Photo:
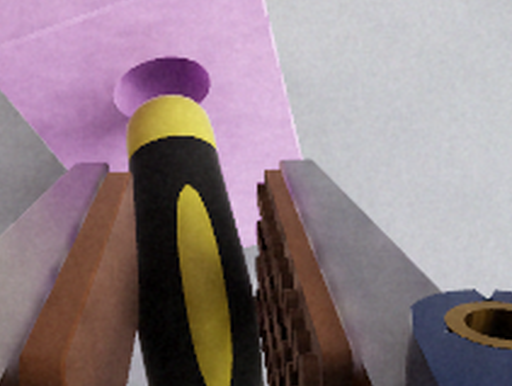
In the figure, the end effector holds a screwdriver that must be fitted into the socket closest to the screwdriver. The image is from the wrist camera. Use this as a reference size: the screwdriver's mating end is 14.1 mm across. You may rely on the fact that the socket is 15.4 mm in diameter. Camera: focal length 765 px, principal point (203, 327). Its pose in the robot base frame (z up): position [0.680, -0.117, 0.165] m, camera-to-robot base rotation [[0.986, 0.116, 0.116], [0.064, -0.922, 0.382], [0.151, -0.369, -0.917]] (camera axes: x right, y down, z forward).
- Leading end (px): (165, 111)
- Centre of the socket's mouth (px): (162, 91)
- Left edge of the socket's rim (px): (114, 101)
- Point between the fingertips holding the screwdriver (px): (195, 249)
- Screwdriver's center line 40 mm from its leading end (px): (202, 353)
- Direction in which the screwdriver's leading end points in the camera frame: [-0.14, -0.93, 0.35]
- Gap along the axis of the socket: 3.9 mm
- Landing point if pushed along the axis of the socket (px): (161, 90)
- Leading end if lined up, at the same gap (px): (166, 111)
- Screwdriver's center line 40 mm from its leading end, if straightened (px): (219, 351)
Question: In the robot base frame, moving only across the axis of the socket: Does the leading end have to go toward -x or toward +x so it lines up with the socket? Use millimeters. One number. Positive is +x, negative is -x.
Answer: 0.2
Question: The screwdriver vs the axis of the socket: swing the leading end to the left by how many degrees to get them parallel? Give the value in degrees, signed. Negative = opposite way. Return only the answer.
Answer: 3
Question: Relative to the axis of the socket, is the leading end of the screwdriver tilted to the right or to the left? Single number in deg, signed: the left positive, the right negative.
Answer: -3
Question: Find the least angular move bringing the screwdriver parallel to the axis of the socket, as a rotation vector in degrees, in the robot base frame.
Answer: [0, 0, 4]
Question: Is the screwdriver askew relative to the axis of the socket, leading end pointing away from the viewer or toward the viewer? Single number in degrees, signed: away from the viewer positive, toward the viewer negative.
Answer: 1
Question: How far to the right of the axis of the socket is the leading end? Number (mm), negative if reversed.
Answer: -0.2
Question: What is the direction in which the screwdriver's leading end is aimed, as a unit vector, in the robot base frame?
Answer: [-0.21, 0.98, 0.00]
